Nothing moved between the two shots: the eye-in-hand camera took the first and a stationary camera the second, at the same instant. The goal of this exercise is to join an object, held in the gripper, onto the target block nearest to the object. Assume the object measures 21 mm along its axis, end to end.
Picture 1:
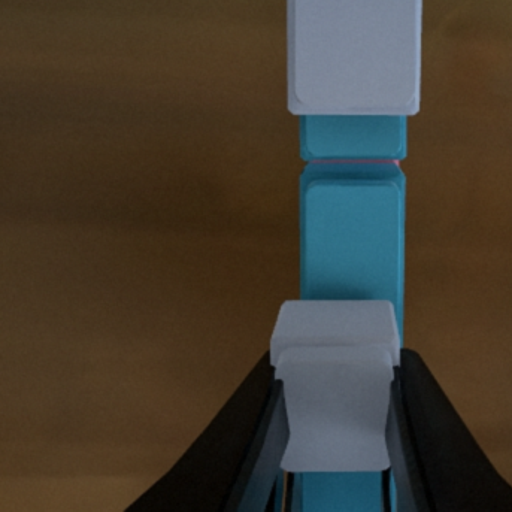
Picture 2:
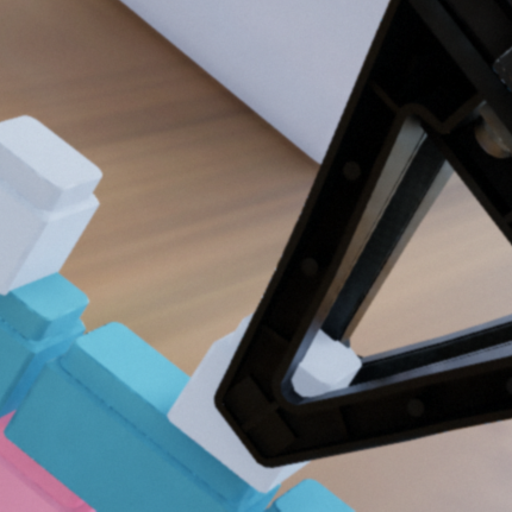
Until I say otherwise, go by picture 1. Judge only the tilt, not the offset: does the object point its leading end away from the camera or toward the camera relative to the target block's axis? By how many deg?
0 degrees
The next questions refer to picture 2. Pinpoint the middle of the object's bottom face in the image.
(238, 440)
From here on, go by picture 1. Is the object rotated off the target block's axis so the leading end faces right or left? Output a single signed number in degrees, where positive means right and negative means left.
1
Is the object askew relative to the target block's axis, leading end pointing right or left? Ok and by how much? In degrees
right, 1 degree
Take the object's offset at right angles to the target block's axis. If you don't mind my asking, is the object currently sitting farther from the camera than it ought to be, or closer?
farther
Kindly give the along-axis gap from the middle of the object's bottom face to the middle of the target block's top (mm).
1.8 mm
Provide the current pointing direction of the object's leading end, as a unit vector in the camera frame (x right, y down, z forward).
[0.00, -0.12, 0.99]
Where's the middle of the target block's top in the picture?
(352, 284)
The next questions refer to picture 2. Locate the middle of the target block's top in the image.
(181, 398)
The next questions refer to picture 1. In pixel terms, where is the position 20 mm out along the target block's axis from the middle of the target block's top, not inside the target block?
(353, 331)
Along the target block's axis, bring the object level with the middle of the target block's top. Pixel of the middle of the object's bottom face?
(337, 348)
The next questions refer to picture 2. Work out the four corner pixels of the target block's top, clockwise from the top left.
(68, 339), (116, 317), (291, 456), (249, 484)
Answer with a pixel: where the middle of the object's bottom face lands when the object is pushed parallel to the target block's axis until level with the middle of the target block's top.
(232, 448)
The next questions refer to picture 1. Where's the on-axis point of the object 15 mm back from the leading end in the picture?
(335, 396)
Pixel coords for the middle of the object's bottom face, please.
(337, 352)
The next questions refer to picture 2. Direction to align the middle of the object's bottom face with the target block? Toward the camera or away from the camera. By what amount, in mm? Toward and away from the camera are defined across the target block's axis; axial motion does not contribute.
away, 5.1 mm
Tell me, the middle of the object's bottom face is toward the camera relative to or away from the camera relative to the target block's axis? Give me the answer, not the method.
toward
